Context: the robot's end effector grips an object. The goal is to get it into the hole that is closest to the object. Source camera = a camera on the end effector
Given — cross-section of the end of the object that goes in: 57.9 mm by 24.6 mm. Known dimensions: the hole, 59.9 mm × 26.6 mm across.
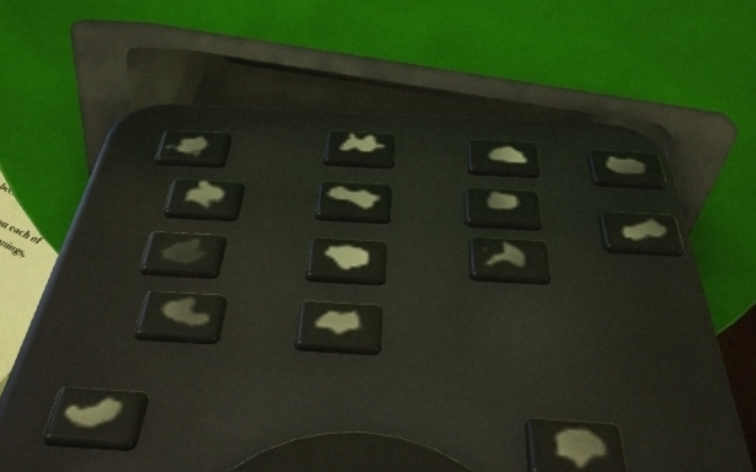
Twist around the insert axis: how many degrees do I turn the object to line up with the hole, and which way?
5.1°, clockwise

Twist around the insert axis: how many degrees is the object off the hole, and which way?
5.1°, counterclockwise

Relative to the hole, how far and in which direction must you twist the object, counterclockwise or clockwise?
Twist it 5.1° clockwise.

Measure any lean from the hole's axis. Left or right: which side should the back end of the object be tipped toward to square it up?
Left
